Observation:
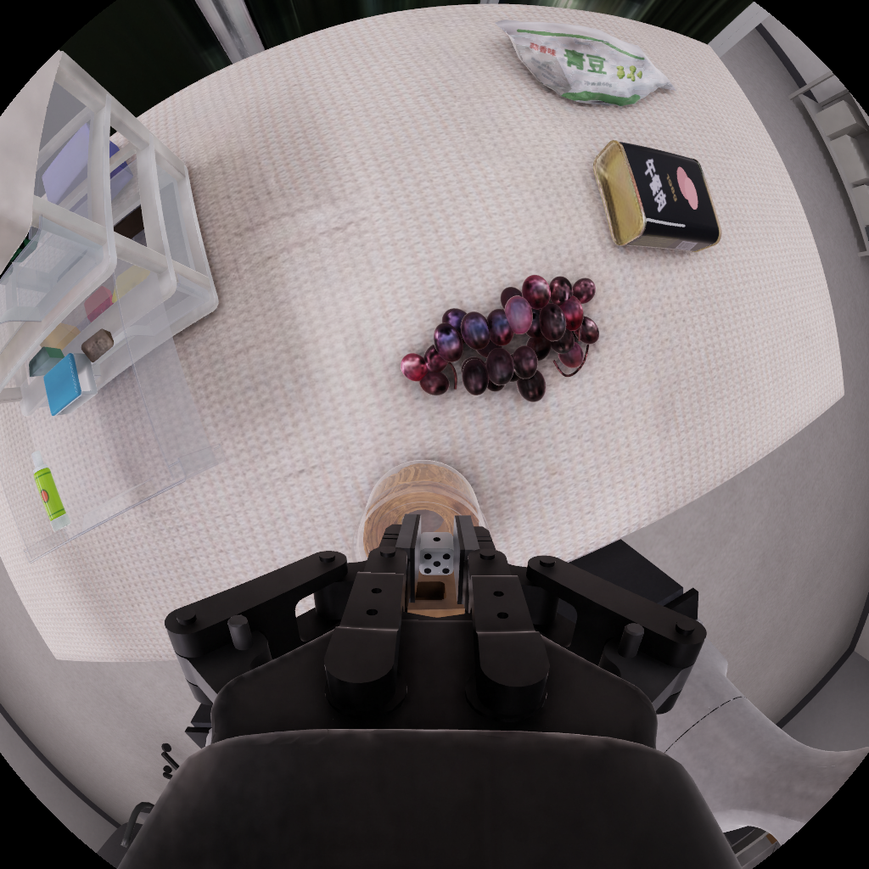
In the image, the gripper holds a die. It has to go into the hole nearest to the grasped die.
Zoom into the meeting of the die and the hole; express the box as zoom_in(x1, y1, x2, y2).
zoom_in(370, 520, 470, 620)
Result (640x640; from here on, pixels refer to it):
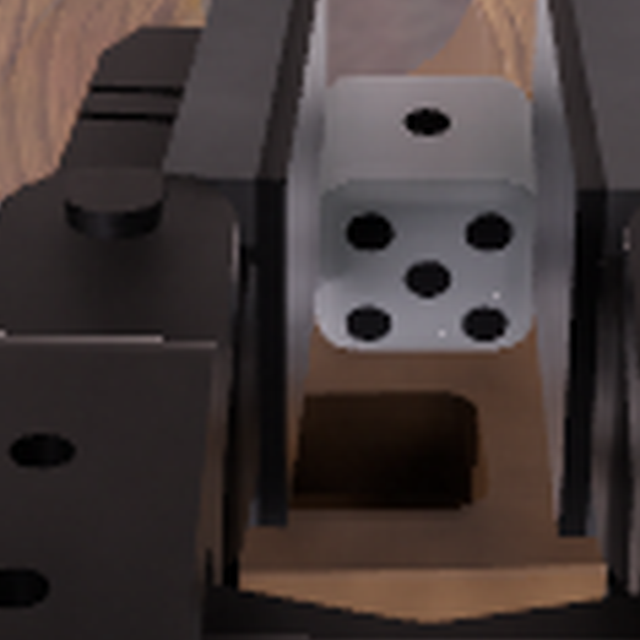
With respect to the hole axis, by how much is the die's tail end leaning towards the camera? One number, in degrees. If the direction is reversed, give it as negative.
10.2
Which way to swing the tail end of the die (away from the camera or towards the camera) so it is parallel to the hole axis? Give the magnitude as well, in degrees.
10.2° away
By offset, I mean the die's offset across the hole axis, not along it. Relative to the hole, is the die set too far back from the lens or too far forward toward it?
Too far back from the lens, 4 mm.
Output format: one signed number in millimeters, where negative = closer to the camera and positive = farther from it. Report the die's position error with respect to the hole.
4
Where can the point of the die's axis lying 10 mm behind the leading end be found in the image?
(425, 185)
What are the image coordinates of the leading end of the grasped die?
(422, 297)
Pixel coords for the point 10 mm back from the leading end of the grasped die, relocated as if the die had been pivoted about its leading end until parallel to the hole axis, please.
(425, 172)
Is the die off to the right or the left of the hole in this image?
The right
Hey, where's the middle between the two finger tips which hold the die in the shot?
(428, 141)
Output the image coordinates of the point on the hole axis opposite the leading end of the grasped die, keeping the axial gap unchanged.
(372, 326)
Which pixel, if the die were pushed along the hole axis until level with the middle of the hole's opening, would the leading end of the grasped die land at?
(419, 418)
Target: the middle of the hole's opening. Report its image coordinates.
(370, 448)
